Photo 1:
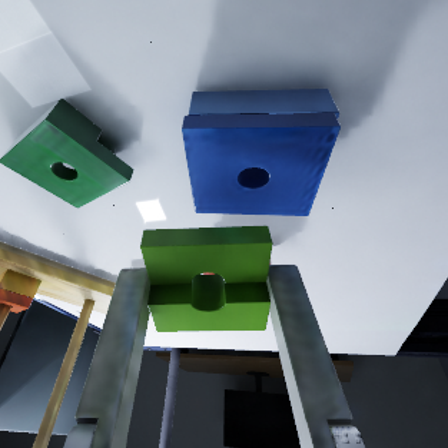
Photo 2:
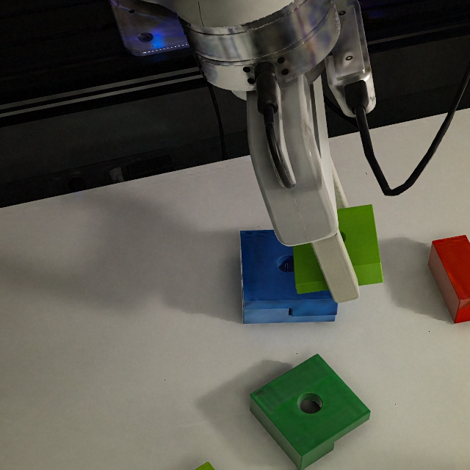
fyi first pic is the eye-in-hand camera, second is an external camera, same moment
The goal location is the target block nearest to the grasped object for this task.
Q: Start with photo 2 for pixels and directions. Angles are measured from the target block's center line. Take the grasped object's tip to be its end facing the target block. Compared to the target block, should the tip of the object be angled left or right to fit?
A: Left.
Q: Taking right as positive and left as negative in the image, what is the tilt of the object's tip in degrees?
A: 11°
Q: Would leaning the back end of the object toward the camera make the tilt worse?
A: No
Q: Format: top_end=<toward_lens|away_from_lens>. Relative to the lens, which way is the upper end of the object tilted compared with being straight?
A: top_end=away_from_lens
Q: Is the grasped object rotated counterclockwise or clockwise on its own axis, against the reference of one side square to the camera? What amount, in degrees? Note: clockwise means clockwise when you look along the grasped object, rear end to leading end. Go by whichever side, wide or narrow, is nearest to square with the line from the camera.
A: Clockwise, 3°
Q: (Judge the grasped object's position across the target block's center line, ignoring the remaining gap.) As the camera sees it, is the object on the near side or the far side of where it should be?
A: the near side
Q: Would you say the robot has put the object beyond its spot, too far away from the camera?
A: No
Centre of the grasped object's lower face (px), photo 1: (207, 265)
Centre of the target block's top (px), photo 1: (253, 178)
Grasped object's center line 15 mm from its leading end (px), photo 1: (208, 292)
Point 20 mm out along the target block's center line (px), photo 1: (256, 210)
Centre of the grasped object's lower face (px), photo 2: (337, 258)
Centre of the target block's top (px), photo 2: (288, 263)
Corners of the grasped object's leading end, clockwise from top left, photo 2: (293, 235), (375, 223), (383, 282), (297, 294)
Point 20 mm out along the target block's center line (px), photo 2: (289, 246)
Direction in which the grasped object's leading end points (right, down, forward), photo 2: [0.19, 0.71, 0.68]
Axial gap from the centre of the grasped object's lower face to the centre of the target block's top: 33.9 mm
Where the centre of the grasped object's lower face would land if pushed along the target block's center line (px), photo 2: (333, 287)
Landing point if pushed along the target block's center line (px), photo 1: (210, 211)
